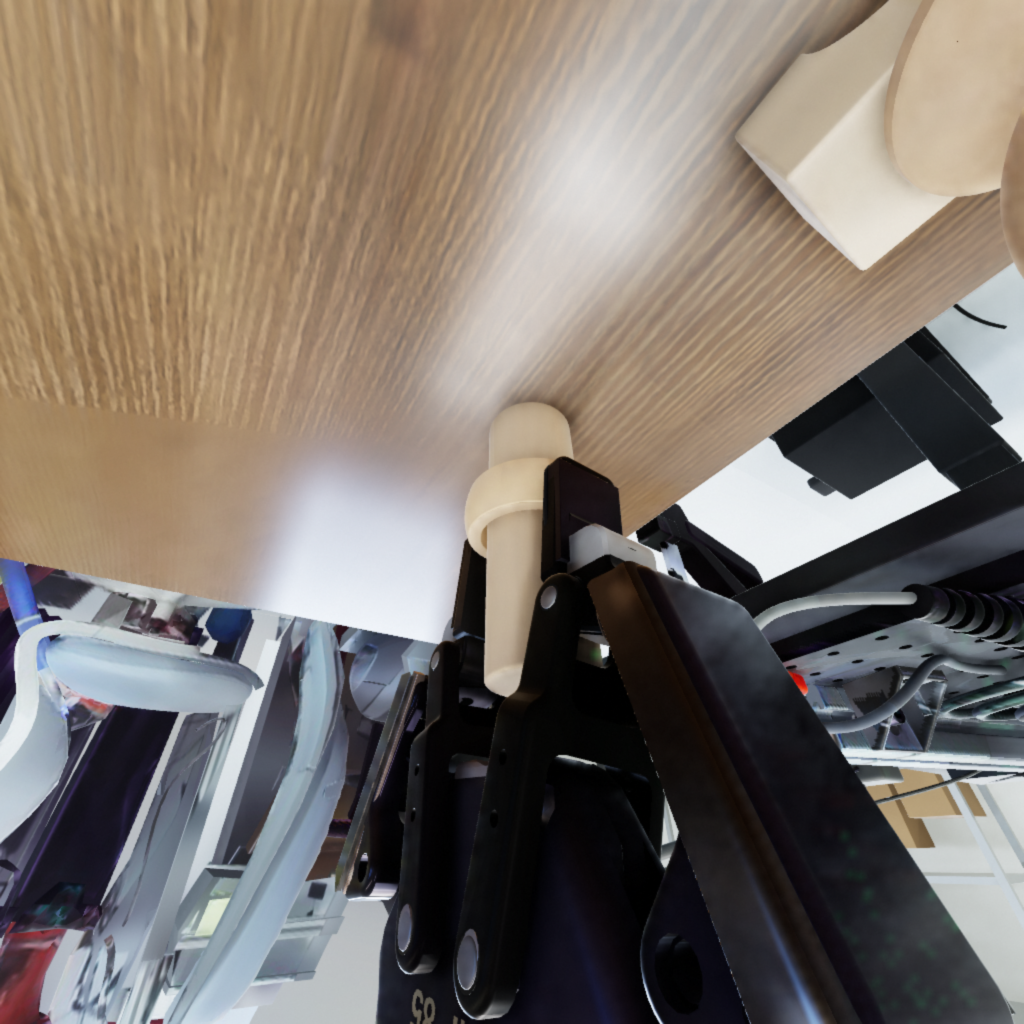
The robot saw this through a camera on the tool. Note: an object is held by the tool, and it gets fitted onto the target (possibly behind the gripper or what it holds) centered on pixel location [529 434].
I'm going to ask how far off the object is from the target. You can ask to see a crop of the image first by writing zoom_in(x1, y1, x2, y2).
zoom_in(440, 370, 630, 560)
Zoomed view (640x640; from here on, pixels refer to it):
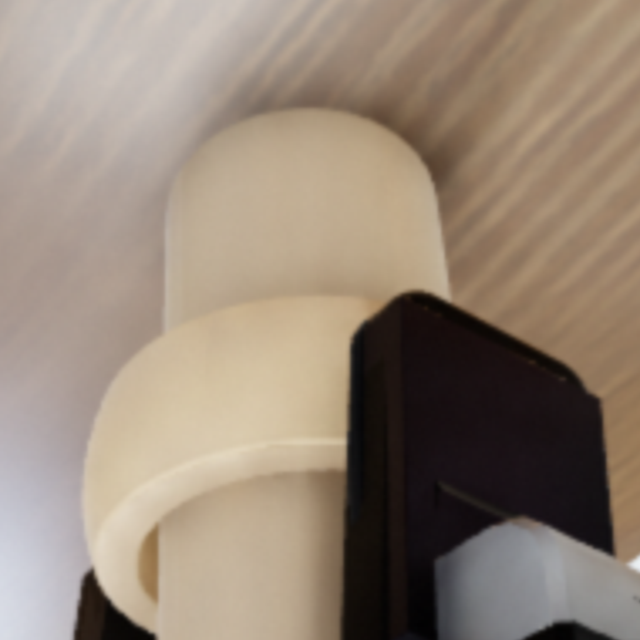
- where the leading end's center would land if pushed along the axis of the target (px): [296, 219]
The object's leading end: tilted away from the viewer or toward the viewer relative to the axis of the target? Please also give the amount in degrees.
toward, 4°
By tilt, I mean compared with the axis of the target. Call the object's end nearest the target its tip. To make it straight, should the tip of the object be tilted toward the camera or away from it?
The tip should be tilted 4° away from the camera.
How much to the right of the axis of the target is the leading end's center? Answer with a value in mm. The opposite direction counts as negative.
-0.6
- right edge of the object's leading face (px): [519, 416]
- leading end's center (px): [307, 427]
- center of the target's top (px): [301, 218]
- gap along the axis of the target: 29.5 mm
